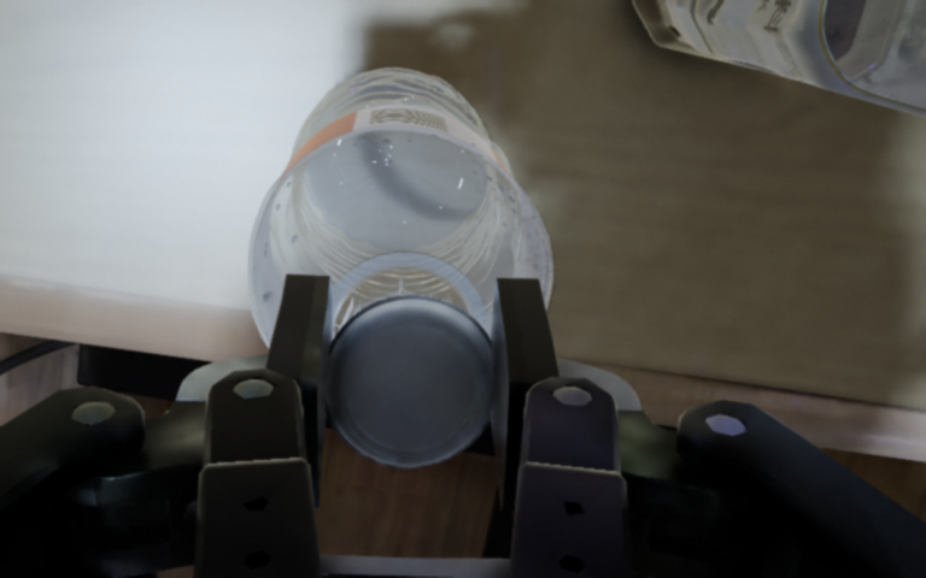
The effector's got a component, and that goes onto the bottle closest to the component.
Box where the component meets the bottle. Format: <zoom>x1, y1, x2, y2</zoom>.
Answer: <zoom>250, 240, 500, 490</zoom>
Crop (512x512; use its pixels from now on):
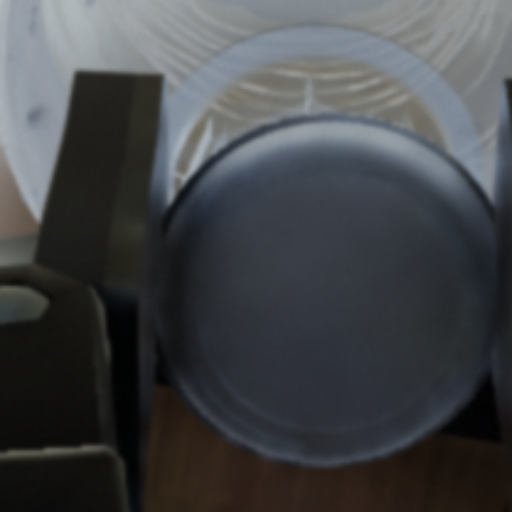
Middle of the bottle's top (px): (310, 234)
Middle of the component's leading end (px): (331, 285)
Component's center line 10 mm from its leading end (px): (333, 295)
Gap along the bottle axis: 11.8 mm
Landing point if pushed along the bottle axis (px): (327, 235)

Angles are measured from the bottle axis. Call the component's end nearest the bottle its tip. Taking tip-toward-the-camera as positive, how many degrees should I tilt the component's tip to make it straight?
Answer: 17 degrees

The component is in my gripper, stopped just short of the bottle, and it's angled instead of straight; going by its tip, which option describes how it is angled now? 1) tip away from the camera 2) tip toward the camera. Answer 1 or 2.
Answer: 1
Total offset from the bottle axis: 1.5 mm
